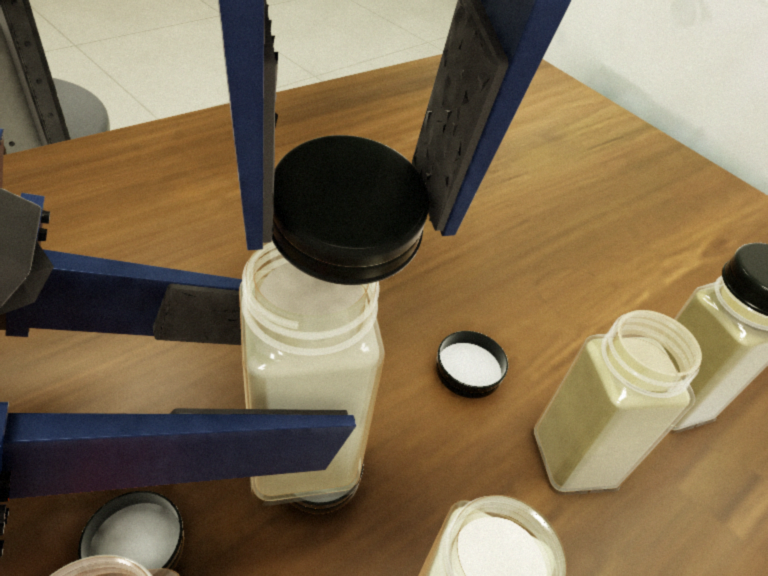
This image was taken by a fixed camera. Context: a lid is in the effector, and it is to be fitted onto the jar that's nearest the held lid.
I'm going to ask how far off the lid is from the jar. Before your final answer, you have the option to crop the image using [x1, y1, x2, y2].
[150, 120, 470, 440]
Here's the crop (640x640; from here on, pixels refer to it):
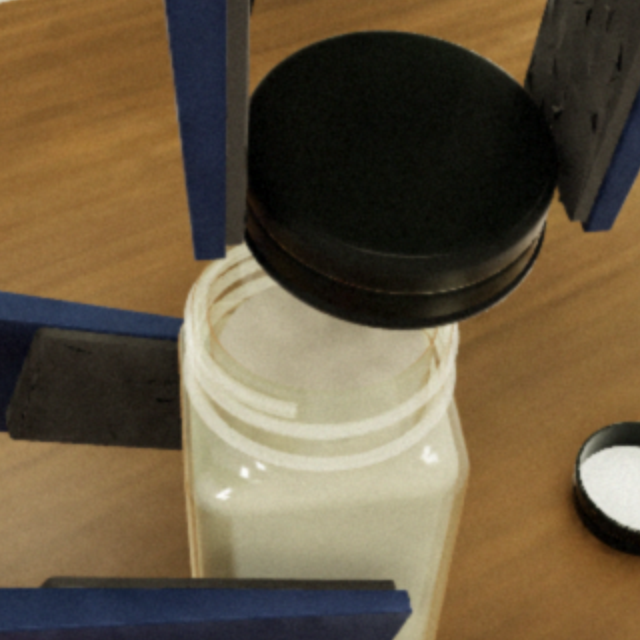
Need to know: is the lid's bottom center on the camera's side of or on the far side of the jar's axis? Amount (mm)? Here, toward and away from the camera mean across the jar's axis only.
far side, 6.3 mm
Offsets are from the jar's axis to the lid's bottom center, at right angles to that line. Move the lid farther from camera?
No
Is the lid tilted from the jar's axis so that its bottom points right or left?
left
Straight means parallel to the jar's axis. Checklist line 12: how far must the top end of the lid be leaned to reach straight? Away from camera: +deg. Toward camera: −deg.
10°
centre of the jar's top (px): [324, 299]
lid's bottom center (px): [392, 202]
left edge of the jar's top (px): [190, 289]
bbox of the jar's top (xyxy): [190, 214, 454, 399]
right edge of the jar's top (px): [455, 309]
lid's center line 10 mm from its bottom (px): [400, 151]
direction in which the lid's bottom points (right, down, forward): [-0.16, 0.55, 0.82]
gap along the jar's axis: 12.8 mm
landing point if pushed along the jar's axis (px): [385, 272]
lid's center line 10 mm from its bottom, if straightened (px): [397, 142]
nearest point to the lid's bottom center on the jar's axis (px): [327, 229]
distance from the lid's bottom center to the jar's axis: 10.3 mm
